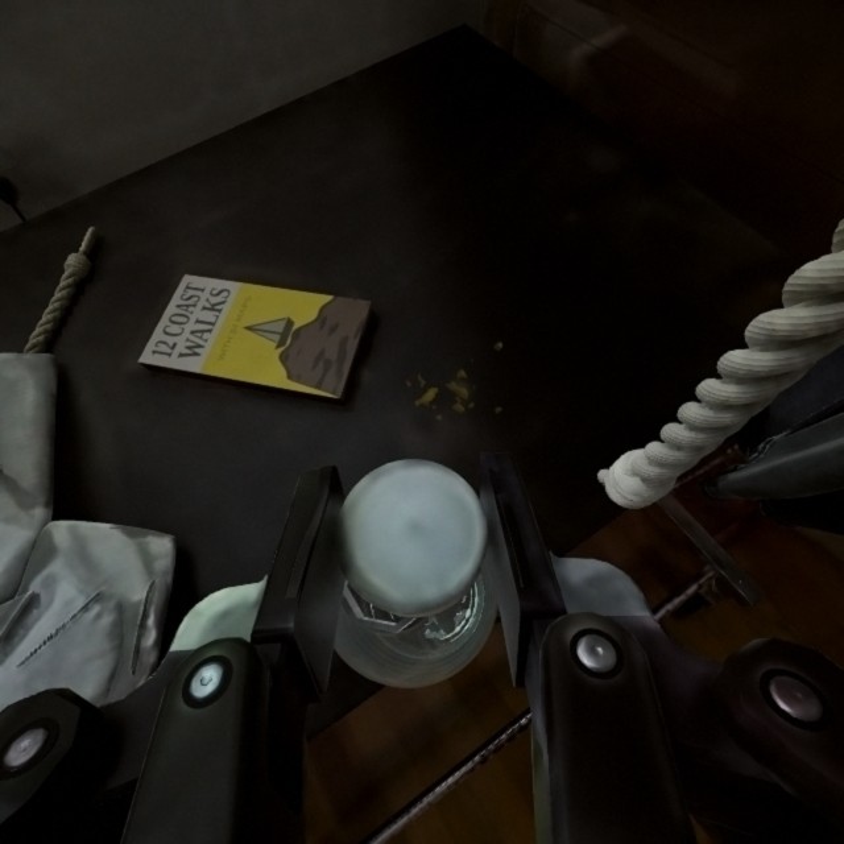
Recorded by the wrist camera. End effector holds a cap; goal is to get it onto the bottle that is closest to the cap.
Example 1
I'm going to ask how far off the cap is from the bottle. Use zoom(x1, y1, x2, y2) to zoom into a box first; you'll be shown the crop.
zoom(210, 400, 540, 730)
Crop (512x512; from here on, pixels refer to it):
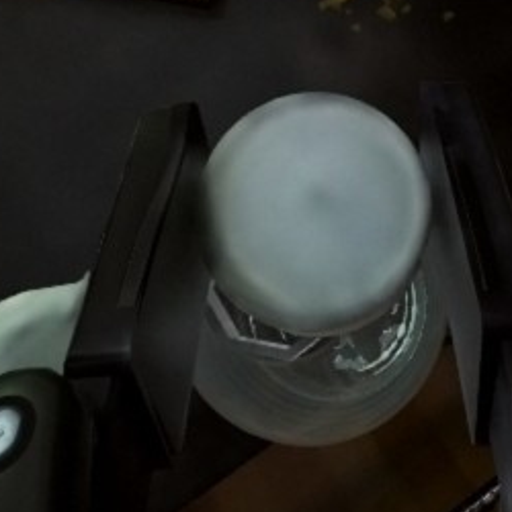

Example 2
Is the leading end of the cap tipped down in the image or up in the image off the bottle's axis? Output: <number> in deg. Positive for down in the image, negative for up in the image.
3.8

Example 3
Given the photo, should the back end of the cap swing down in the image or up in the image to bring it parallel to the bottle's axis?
Down

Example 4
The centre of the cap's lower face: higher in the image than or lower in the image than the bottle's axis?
Higher

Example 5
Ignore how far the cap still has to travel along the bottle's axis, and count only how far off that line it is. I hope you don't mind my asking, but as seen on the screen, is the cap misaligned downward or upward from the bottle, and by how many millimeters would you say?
Upward, 6.0 mm
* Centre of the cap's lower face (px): [319, 219]
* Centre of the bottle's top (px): [272, 269]
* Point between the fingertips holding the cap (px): [315, 142]
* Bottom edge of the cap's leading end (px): [318, 337]
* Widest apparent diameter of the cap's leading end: 220 px
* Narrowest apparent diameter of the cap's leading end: 213 px
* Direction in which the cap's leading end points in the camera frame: [0.08, 0.45, 0.89]
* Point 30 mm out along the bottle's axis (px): [230, 249]

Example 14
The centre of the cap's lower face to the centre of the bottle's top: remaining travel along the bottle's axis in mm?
Can't tell exactly from nearly end-on: probably 0 to 10 mm. A side view would settle it.
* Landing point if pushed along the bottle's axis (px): [323, 226]
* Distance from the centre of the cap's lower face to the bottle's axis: 9.5 mm
